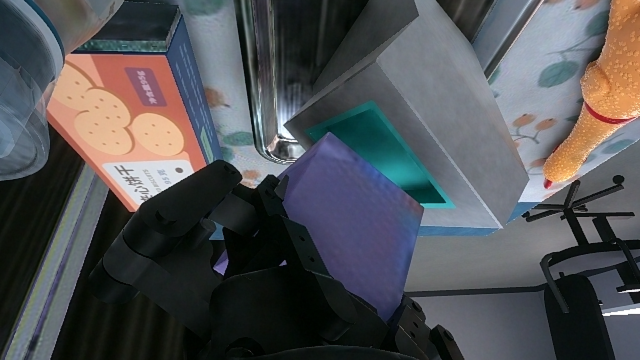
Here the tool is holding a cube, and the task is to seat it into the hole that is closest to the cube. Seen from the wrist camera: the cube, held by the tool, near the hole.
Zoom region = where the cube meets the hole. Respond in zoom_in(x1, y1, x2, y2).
zoom_in(220, 10, 550, 340)
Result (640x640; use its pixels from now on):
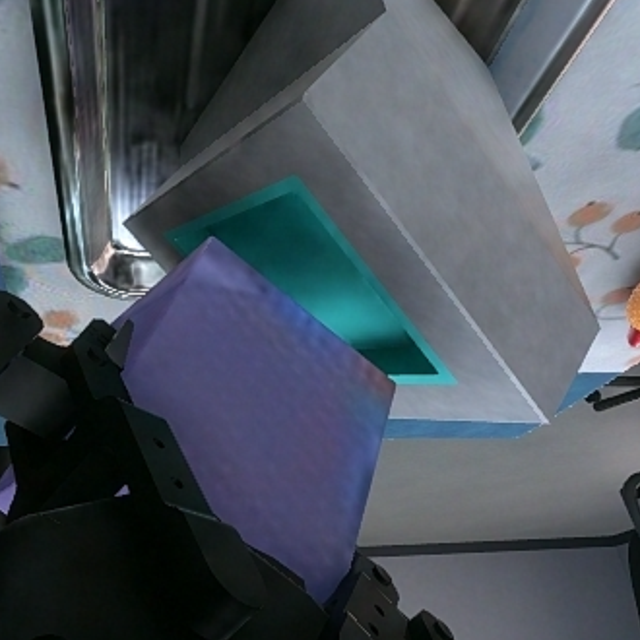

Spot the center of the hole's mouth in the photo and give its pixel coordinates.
(293, 300)

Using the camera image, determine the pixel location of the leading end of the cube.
(236, 353)

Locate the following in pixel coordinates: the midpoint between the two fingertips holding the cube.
(204, 420)

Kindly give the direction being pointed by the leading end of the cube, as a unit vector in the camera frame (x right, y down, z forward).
[0.38, -0.69, 0.61]

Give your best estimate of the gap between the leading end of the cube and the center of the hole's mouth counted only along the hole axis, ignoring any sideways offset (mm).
25.7

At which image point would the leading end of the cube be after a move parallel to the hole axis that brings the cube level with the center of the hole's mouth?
(281, 299)

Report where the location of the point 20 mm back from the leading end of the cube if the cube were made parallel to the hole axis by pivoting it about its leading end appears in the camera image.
(197, 399)

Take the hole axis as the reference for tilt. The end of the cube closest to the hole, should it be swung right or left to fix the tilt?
It should be swung right.

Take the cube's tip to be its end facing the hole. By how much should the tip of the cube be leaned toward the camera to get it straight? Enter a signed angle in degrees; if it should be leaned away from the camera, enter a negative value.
14°

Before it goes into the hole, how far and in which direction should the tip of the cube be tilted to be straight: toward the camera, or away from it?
14° toward the camera

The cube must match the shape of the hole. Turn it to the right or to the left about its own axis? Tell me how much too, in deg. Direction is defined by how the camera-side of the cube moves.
9 degrees right

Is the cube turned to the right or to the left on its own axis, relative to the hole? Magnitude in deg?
9 degrees left

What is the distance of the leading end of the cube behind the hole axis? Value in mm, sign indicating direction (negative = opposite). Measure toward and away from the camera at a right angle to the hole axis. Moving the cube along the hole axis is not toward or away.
+4.5
